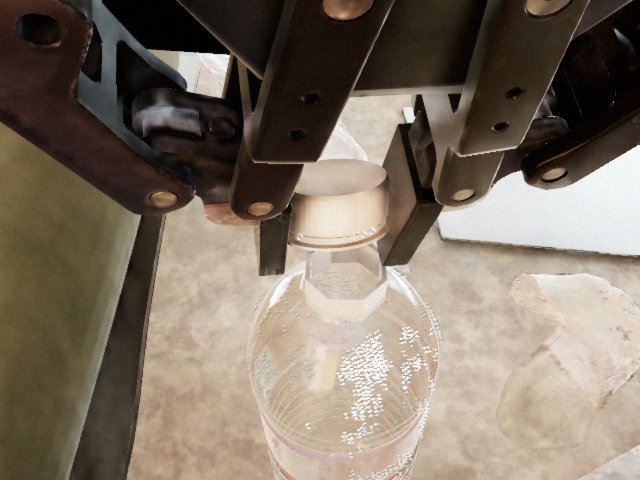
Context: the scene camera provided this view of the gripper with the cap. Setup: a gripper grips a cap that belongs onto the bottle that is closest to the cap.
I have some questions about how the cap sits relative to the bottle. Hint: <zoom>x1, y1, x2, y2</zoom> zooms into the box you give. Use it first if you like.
<zoom>250, 130, 460, 340</zoom>
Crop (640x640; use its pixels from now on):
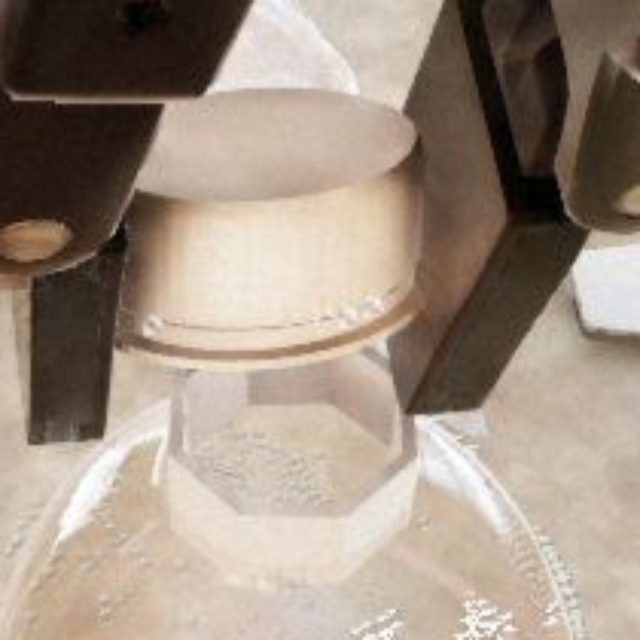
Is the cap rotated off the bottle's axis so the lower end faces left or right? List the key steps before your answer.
Lower end at (255, 292)
10 mm back along its center line: (248, 185)
If it were straight, that would be at (256, 212)
The difference has a component of 9.2 px left
At about 12.02 px/mm, that's 9.2 / 12.02 = 0.8 mm
Its back end leans asin(0.8 / 10) = 5° that way, so its lower end points right
Final answer: right
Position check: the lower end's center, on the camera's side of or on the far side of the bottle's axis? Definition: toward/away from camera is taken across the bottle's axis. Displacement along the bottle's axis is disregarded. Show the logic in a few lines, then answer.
Lower end at (255, 292), bottle at (292, 414)
Gap along the axis ≈ 18.7 mm
Pushed straight on, it lands at (252, 423)
Its miss has a component of 10.3 px towards the camera
Scale that way ≈ 8.46 px/mm
Offset = 10.3 / 8.46 = 1.2 mm
Final answer: camera's side
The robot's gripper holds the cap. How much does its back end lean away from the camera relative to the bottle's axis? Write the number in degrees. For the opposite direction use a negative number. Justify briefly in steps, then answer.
Lower end at (255, 292)
10 mm back along its center line: (248, 185)
If it were straight, that would be at (256, 212)
The difference has a component of 34.4 px away from the camera
At about 8.67 px/mm, that's 34.4 / 8.67 = 4.0 mm
Its back end leans asin(4.0 / 10) = 24° that way, so its lower end points towards the camera
Final answer: 24
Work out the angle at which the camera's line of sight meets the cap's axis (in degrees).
65 degrees
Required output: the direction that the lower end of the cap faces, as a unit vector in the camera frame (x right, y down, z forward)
[0.06, 0.89, 0.45]
